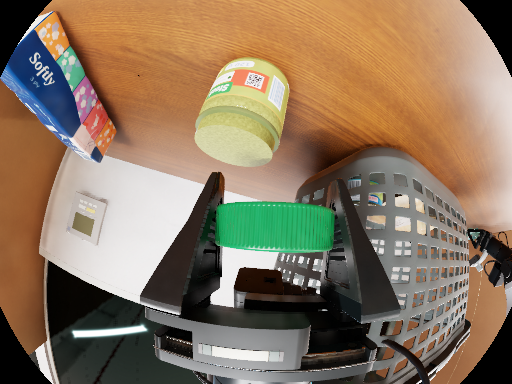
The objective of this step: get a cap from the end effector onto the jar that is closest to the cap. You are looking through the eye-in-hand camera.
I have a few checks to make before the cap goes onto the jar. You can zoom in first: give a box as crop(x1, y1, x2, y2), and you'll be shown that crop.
crop(160, 30, 460, 330)
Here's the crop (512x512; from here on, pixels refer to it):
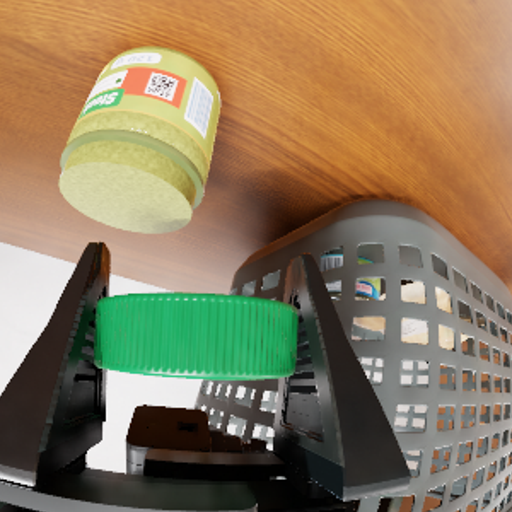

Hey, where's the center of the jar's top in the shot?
(123, 203)

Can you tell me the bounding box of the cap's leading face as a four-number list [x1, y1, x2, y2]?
[97, 292, 297, 320]

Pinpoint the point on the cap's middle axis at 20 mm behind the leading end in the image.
(194, 370)

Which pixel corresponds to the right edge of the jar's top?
(191, 219)

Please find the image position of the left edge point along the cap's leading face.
(97, 303)

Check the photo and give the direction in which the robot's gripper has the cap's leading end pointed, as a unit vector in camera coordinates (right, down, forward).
[0.06, -0.97, 0.22]

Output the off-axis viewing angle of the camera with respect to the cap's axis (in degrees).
83°

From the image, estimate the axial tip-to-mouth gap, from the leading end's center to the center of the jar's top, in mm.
42.0 mm

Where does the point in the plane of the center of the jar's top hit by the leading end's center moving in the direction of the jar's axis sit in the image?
(216, 201)

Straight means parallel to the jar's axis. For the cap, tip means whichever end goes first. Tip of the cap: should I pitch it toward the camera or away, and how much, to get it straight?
Away, 3°

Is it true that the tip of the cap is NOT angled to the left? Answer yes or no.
no

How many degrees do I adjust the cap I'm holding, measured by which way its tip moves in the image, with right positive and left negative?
9°

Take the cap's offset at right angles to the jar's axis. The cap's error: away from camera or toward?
Toward the camera.

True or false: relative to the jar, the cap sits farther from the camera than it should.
False

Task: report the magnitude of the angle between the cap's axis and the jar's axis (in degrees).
9°
